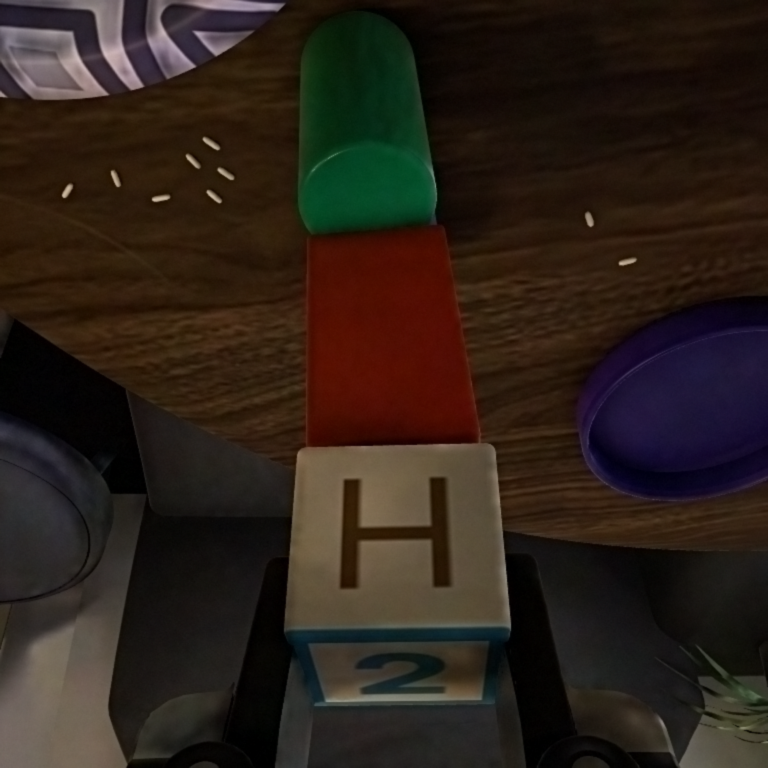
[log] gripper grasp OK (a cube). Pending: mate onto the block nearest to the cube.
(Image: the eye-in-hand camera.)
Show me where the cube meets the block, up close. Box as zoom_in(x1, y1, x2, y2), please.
zoom_in(150, 260, 610, 720)
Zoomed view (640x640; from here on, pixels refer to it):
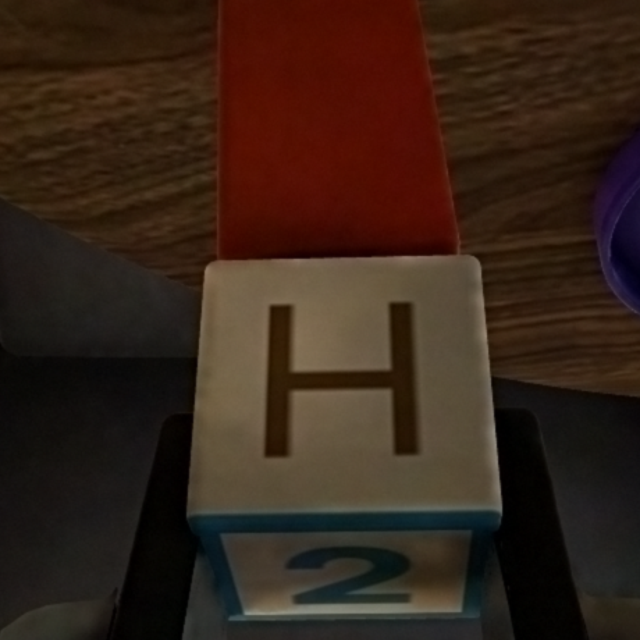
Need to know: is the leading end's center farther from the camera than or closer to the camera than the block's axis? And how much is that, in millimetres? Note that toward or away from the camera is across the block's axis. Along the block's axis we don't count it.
closer, 8.8 mm
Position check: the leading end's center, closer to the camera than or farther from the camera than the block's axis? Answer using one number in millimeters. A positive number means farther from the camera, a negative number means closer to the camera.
-8.8
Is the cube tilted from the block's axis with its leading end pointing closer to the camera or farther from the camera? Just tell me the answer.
closer
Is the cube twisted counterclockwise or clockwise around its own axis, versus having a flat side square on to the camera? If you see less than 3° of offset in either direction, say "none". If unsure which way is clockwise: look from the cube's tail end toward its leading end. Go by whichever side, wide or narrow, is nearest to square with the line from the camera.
none
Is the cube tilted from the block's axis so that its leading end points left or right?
right
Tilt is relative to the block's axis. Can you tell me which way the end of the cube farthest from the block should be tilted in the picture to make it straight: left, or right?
Right
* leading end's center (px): (346, 323)
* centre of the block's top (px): (344, 325)
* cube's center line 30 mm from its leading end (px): (348, 571)
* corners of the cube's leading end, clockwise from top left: (203, 256), (480, 249), (467, 381), (232, 386)
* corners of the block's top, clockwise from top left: (215, 261), (462, 241), (456, 380), (241, 397)
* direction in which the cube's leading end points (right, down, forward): [0.00, -0.79, 0.61]
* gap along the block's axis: 6.2 mm
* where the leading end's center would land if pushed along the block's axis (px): (342, 283)
